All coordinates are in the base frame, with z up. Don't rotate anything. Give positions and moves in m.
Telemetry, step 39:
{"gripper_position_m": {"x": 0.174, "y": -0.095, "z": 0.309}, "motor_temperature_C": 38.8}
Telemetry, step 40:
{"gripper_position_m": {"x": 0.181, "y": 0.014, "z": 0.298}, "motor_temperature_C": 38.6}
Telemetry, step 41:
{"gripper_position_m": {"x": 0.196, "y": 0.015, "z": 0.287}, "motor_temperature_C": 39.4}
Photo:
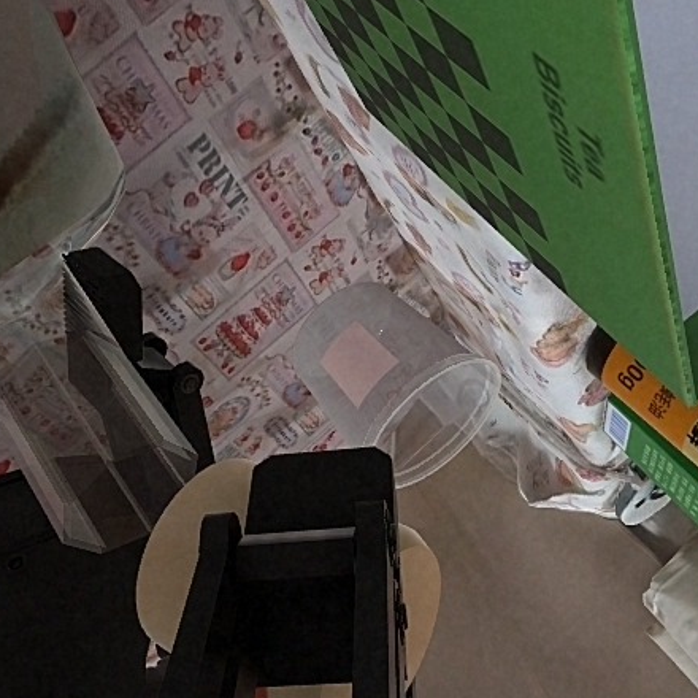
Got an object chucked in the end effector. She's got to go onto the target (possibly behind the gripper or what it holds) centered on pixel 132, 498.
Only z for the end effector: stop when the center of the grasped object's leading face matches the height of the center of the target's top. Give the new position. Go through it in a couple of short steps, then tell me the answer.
Now at {"x": 0.196, "y": 0.015, "z": 0.287}
Move by {"x": 0.000, "y": 0.000, "z": -0.015}
x: 0.196 + 0.000 = 0.196
y: 0.015 + 0.000 = 0.015
z: 0.287 - 0.015 = 0.272
=> {"x": 0.196, "y": 0.015, "z": 0.272}
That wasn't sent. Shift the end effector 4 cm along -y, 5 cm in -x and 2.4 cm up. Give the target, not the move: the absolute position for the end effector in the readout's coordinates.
{"x": 0.146, "y": -0.025, "z": 0.311}
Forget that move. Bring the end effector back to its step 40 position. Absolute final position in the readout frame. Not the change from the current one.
{"x": 0.181, "y": 0.014, "z": 0.298}
